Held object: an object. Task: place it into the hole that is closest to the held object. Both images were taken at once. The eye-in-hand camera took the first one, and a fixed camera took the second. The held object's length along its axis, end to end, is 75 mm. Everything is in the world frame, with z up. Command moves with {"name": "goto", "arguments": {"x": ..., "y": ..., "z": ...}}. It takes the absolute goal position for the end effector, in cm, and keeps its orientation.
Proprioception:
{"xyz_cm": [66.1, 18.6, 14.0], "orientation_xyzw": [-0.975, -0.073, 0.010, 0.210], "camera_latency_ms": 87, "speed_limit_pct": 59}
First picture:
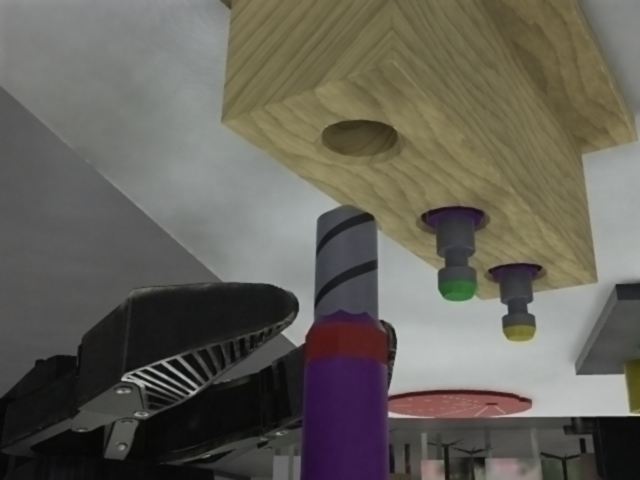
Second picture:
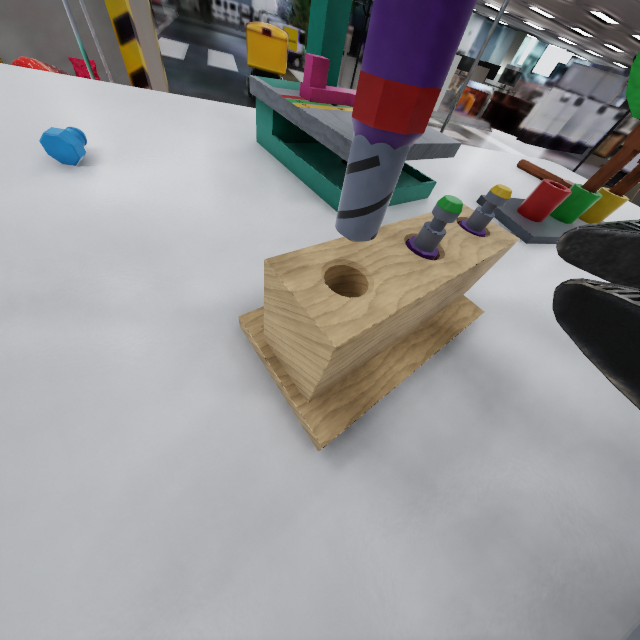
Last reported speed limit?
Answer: 59%
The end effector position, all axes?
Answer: [66.1, 18.6, 14.0]
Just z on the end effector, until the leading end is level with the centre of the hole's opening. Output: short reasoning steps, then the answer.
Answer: Now at [66.1, 18.6, 14.0]
Move by [0.0, 0.0, -1.7]
x: 66.1 + 0.0 = 66.1
y: 18.6 + 0.0 = 18.6
z: 14.0 - 1.7 = 12.3
Final answer: {"name": "goto", "arguments": {"x": 66.1, "y": 18.6, "z": 12.3}}
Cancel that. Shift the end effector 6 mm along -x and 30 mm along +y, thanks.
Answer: {"name": "goto", "arguments": {"x": 65.5, "y": 21.6, "z": 14.0}}
